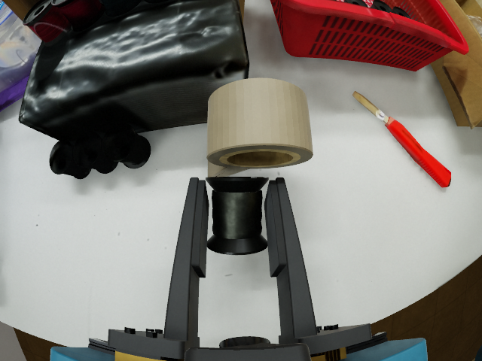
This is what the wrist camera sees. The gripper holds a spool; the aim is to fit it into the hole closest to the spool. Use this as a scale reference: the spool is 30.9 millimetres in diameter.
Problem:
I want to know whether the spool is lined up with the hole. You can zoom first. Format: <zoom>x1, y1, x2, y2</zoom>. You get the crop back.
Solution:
<zoom>150, 120, 310, 280</zoom>
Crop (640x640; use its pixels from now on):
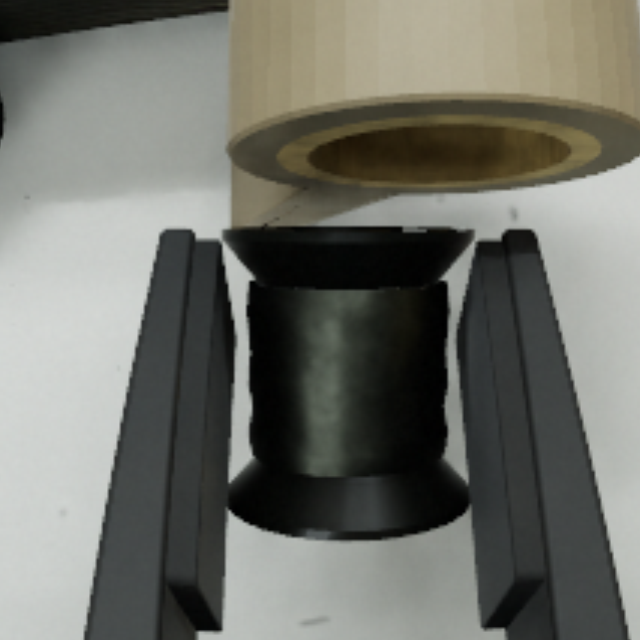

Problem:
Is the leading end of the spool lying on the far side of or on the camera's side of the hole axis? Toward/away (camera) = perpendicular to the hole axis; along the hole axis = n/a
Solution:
far side

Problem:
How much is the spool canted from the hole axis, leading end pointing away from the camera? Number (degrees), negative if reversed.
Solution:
-9.1

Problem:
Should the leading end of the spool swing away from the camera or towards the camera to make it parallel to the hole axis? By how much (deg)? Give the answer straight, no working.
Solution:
away, 9.1°
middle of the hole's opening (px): x=439, y=158
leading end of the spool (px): x=348, y=228
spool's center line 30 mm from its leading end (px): x=348, y=467
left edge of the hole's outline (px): x=307, y=161
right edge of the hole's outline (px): x=569, y=156
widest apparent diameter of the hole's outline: 264 px
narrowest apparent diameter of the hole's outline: 58 px
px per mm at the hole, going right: 8.3
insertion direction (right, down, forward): [-0.02, -0.99, 0.12]
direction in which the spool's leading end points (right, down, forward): [0.00, -1.00, -0.03]
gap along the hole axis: 7.8 mm
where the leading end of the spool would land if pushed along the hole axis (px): x=347, y=165
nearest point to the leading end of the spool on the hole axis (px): x=441, y=222
